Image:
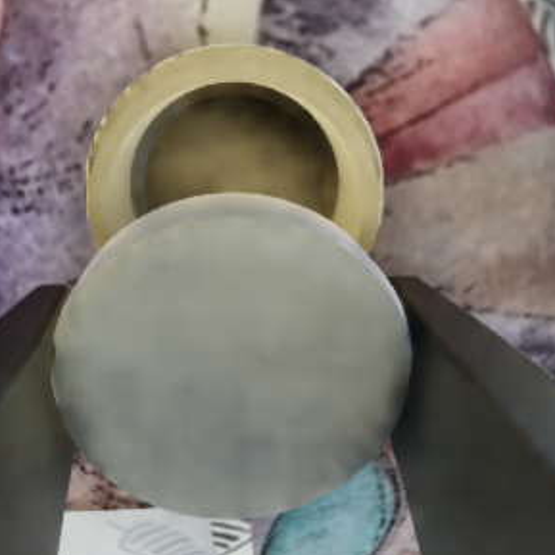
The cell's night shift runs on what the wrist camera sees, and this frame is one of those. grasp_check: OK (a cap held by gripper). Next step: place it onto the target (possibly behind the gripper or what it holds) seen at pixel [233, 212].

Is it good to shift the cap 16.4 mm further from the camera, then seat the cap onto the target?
Not yet. That move goes the wrong way. Tilt the cap's back end 3 degrees to the left, pivoting on its leading end. Shift the cap 16.4 mm nearer to the camera. Then push it straight on.
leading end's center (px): (231, 358)
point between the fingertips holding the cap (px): (216, 312)
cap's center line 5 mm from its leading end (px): (233, 381)
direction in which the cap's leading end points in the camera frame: [-0.06, -0.44, 0.90]
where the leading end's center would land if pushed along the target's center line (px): (231, 340)
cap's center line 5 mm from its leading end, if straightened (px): (230, 382)
